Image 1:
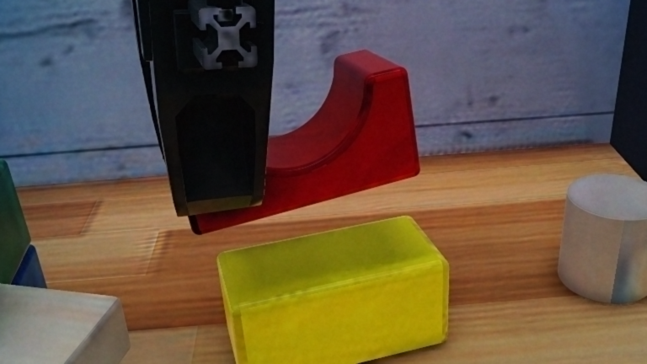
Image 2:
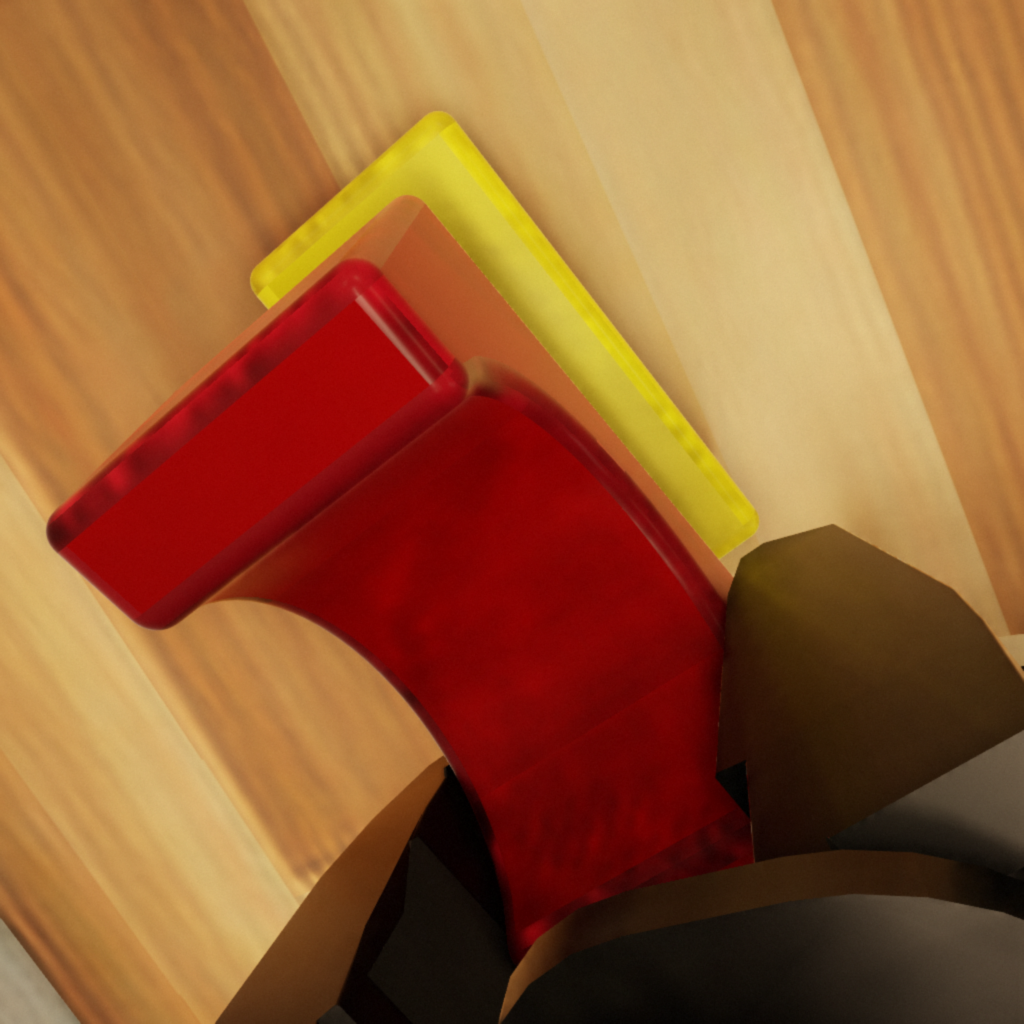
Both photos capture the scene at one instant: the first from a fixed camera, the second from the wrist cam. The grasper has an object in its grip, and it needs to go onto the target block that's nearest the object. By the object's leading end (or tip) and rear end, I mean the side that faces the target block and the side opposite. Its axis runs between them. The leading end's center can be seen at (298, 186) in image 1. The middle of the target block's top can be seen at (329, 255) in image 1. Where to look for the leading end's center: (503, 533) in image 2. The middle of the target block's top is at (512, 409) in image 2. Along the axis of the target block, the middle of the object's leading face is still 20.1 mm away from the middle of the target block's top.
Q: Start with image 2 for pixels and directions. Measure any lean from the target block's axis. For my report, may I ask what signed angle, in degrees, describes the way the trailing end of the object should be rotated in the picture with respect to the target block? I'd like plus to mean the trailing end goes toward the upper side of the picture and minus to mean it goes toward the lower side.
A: +7.6°
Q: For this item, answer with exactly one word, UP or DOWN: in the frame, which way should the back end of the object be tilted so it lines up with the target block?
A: UP
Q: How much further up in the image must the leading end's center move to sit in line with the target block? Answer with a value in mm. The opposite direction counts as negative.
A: 8.0
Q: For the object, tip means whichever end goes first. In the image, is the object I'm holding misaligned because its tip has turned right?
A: Yes
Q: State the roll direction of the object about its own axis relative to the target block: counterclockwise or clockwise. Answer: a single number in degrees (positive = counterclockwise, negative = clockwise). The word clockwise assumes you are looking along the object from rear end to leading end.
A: 0.4
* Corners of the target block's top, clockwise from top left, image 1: (215, 250), (410, 211), (450, 261), (230, 309)
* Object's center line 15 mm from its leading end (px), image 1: (288, 134)
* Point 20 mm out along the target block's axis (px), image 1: (325, 192)
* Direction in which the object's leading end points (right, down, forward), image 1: [0.17, 0.91, 0.39]
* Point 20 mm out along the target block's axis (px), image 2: (510, 453)
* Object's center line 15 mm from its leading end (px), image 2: (495, 614)
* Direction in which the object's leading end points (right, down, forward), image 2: [0.04, -0.42, 0.90]
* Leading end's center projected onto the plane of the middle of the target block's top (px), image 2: (506, 477)
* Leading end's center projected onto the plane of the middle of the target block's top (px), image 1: (304, 249)
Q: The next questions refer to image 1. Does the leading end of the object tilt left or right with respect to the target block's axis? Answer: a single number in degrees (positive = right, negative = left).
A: 6.1
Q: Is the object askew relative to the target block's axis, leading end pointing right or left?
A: Right
